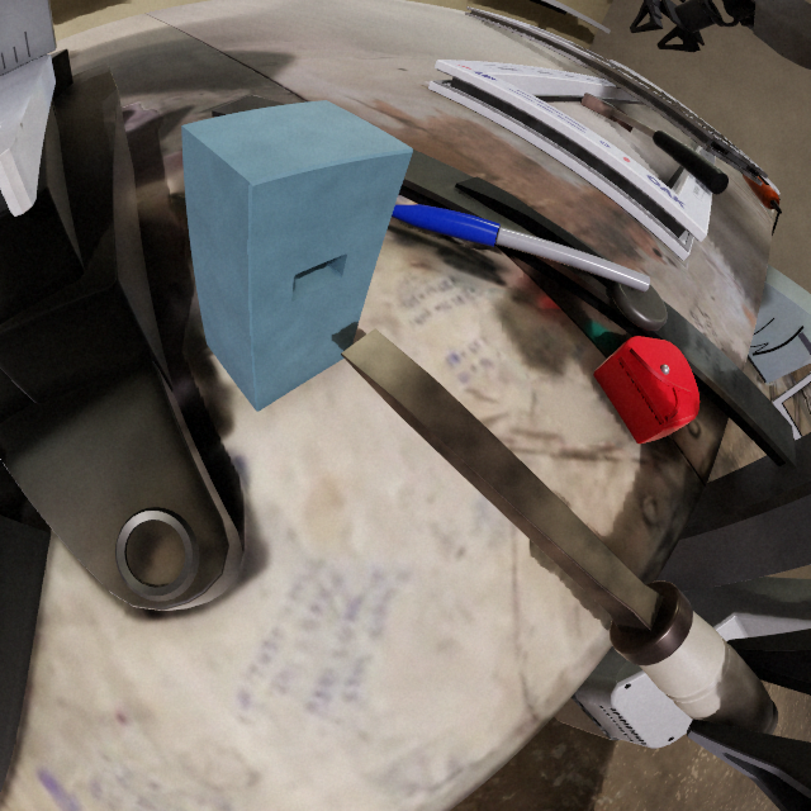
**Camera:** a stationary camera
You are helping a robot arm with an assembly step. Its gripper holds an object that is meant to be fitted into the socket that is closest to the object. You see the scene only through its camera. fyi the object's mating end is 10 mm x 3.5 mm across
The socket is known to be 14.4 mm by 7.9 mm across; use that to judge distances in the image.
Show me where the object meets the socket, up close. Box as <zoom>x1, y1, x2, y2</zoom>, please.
<zoom>220, 190, 510, 480</zoom>
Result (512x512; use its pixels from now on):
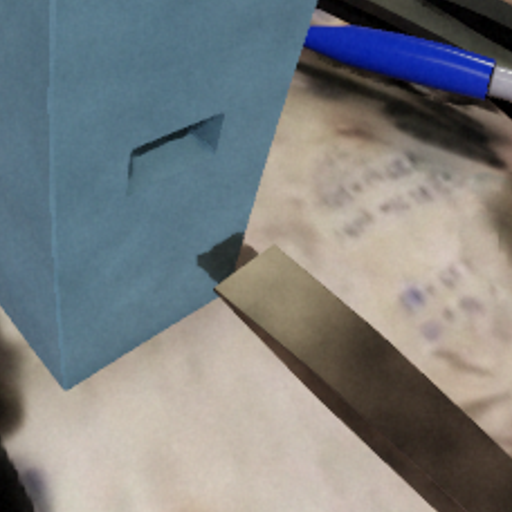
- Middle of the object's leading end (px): [244, 266]
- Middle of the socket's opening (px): [175, 153]
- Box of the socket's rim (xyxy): [125, 111, 225, 197]
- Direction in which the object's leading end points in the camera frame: [-0.72, -0.69, 0.08]
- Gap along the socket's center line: 18.0 mm
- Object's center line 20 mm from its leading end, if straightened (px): [366, 392]
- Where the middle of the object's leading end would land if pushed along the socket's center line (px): [151, 171]
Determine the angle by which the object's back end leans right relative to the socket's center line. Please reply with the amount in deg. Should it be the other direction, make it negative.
2
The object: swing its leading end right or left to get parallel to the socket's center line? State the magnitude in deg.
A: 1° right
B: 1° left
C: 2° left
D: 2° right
D
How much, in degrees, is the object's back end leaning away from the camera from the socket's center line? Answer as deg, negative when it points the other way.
6
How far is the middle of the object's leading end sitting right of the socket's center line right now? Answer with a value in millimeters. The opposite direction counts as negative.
-3.8
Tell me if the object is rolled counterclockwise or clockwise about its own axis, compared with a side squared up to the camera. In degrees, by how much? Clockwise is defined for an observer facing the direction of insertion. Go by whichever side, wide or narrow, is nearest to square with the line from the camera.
Clockwise, 34°
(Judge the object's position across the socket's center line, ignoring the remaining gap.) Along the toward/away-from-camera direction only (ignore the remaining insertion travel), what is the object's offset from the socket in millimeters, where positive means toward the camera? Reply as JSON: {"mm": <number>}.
{"mm": 0.9}
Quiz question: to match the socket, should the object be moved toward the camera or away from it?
Away from it
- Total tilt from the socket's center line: 7°
